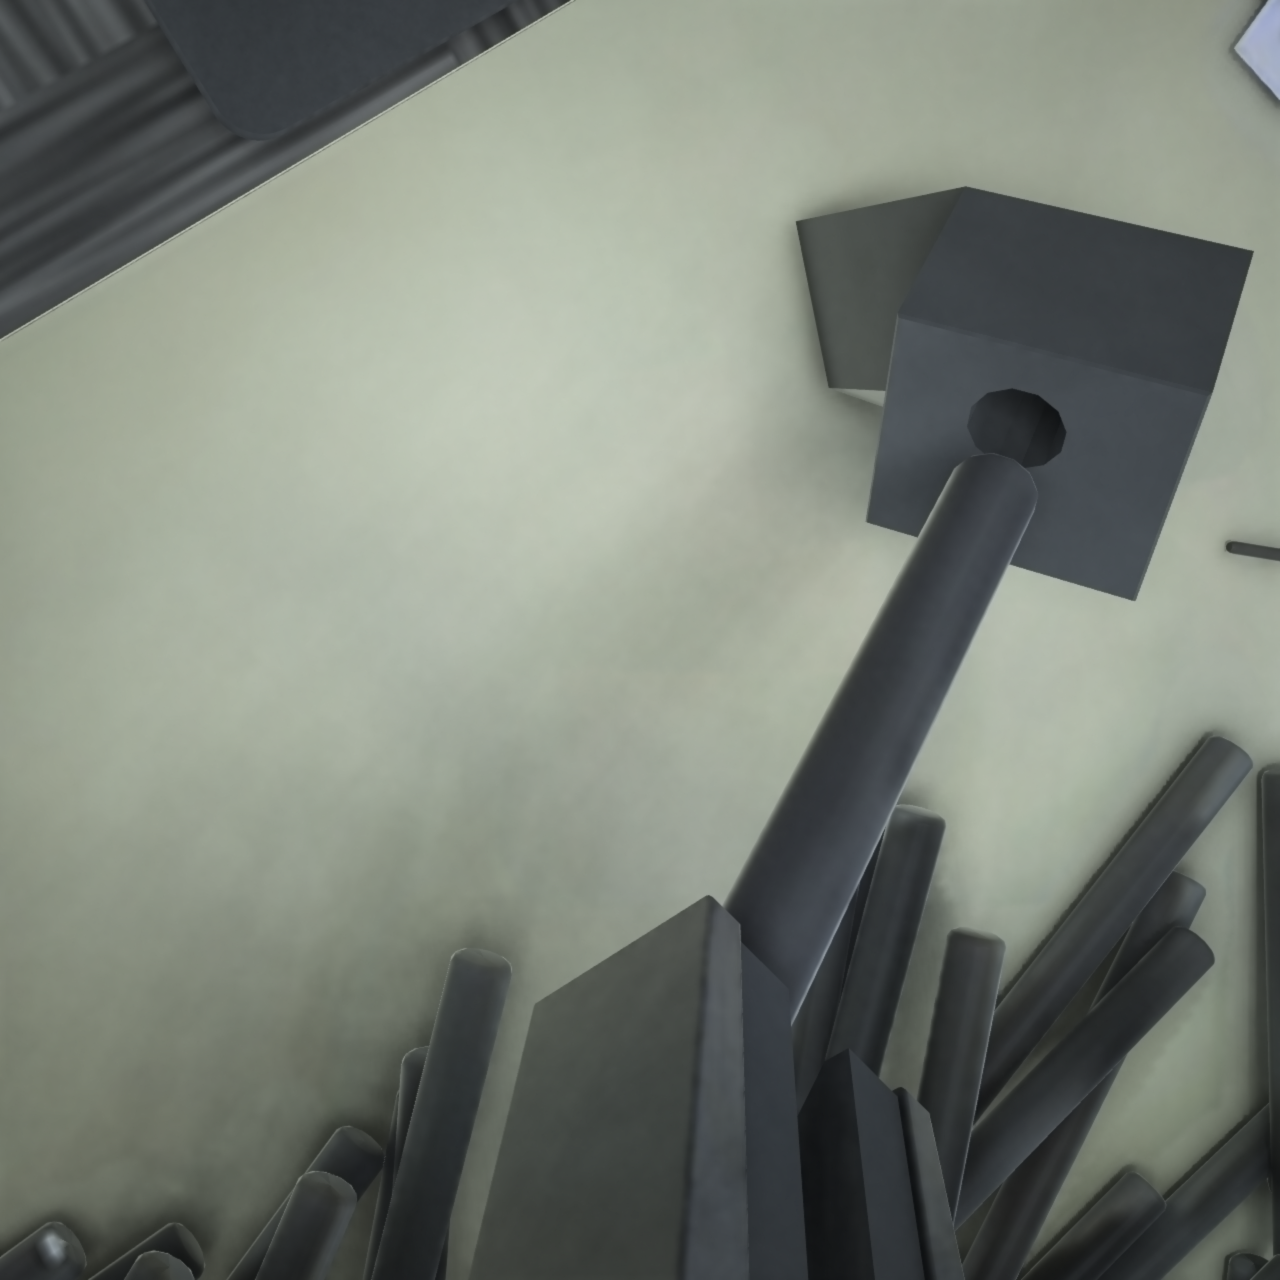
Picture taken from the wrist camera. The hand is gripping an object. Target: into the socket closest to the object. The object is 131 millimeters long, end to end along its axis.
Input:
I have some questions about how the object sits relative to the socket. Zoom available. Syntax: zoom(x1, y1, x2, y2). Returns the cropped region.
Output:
zoom(750, 210, 1280, 740)
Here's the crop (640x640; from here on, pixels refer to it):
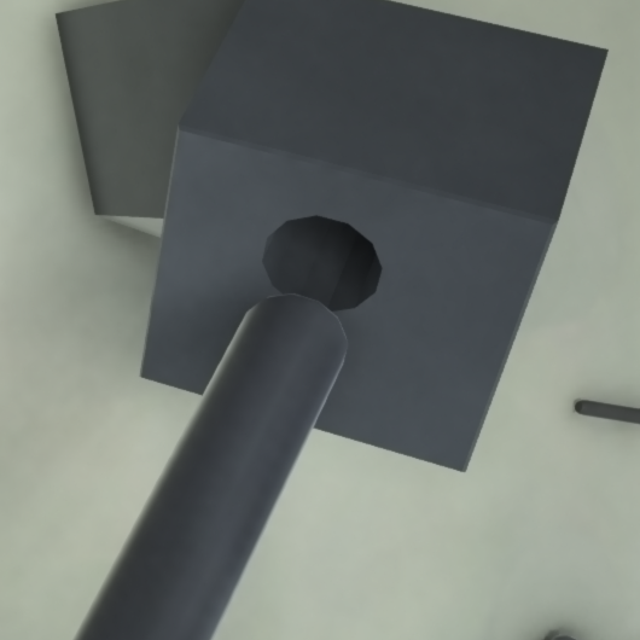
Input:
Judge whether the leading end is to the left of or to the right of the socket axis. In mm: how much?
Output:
0 mm
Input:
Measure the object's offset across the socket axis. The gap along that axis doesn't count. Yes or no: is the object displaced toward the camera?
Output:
Yes
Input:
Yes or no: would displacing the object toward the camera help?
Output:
No
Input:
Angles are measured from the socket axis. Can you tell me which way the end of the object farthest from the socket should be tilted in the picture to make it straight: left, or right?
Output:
Right
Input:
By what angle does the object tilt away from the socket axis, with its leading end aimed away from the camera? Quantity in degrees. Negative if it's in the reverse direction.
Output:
-2
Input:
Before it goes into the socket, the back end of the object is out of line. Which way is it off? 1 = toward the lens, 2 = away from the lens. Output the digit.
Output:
2
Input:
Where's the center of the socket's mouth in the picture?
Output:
x=321, y=264
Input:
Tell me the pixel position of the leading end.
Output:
x=299, y=328
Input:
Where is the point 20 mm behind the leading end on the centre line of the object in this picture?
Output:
x=234, y=458
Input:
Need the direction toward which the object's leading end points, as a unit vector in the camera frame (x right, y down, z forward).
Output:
[0.46, -0.70, 0.55]
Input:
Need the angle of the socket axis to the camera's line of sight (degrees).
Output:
40°
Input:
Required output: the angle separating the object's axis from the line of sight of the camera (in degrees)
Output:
44°
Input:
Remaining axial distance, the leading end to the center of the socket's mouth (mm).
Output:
18 mm
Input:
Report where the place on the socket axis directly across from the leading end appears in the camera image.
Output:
x=279, y=365
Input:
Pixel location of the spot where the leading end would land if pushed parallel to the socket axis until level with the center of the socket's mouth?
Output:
x=341, y=227
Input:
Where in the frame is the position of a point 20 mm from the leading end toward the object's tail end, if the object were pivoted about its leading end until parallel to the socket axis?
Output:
x=246, y=457
